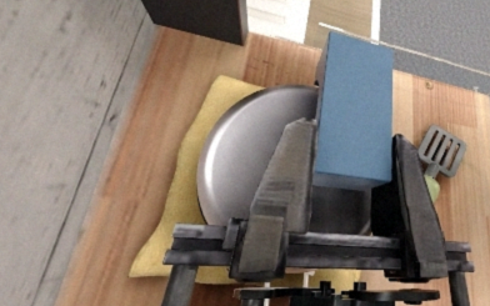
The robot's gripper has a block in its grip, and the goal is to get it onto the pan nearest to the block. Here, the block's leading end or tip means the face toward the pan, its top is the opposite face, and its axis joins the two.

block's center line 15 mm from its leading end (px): (347, 115)
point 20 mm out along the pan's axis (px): (313, 158)
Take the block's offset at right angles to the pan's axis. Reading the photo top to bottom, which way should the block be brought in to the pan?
Toward the bottom
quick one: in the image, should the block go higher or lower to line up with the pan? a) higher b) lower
b
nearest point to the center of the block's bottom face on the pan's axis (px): (306, 166)
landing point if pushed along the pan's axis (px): (337, 127)
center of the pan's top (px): (305, 167)
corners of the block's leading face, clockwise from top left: (315, 68), (368, 81), (363, 191), (300, 184)
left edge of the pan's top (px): (202, 160)
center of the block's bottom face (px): (338, 127)
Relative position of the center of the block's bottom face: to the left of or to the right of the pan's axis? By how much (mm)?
right, 15.0 mm
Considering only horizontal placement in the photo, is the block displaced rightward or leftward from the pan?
It's displaced rightward.
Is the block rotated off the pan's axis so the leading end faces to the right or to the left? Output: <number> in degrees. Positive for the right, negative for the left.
-1
